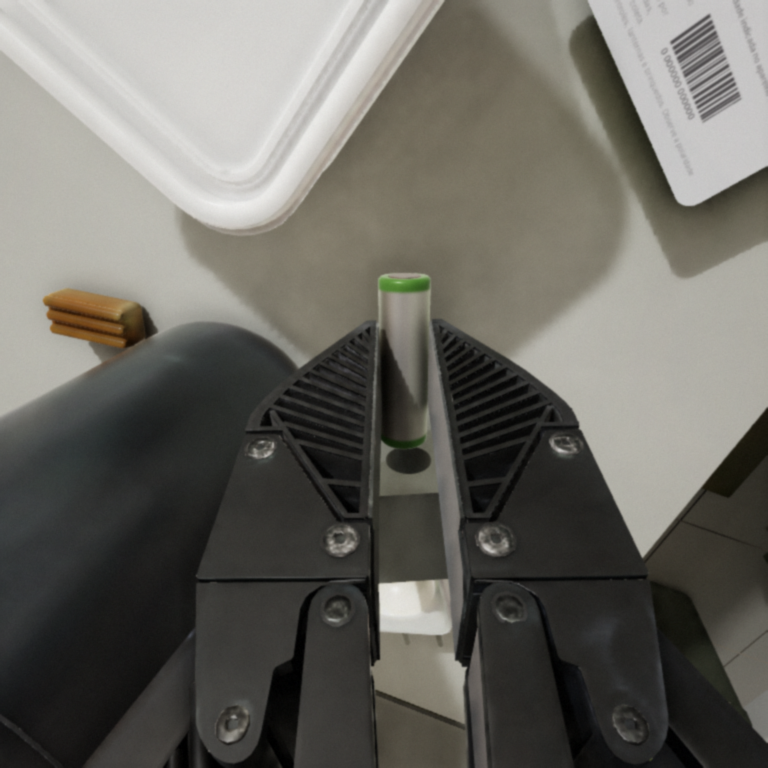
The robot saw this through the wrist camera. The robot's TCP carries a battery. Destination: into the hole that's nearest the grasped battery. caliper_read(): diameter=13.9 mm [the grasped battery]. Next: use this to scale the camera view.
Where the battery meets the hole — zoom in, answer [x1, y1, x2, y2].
[240, 290, 490, 540]
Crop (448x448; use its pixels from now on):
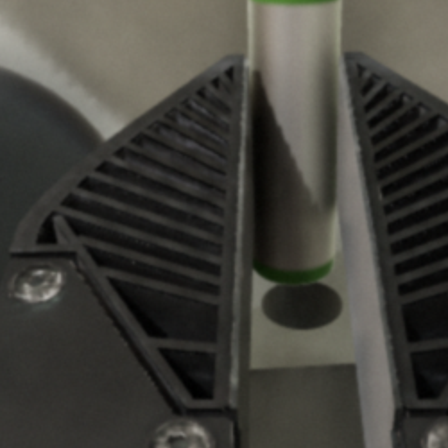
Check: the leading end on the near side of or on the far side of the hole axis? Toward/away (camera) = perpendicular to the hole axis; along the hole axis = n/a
near side
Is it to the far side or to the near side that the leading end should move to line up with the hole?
far side
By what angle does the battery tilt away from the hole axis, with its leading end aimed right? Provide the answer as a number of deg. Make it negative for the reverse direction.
-0.3
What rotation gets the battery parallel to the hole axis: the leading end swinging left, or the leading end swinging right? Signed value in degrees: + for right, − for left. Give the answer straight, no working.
0.3
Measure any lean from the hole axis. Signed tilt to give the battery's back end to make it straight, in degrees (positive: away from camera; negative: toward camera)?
-6.1°
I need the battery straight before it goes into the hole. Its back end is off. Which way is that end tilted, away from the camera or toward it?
Away from the camera.
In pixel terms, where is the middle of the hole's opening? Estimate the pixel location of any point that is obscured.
[301, 303]
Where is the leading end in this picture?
[292, 272]
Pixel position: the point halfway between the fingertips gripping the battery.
[294, 131]
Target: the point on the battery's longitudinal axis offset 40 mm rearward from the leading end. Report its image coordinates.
[294, 41]
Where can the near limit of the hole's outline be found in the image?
[302, 329]
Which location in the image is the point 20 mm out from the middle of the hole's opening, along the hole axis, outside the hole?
[302, 208]
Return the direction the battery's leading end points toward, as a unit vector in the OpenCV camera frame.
[0.01, 0.93, 0.37]
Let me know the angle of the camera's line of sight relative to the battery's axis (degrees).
61.3 degrees
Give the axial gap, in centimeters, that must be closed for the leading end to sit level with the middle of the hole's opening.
1.01 cm
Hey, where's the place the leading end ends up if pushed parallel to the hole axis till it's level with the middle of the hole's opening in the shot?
[292, 320]
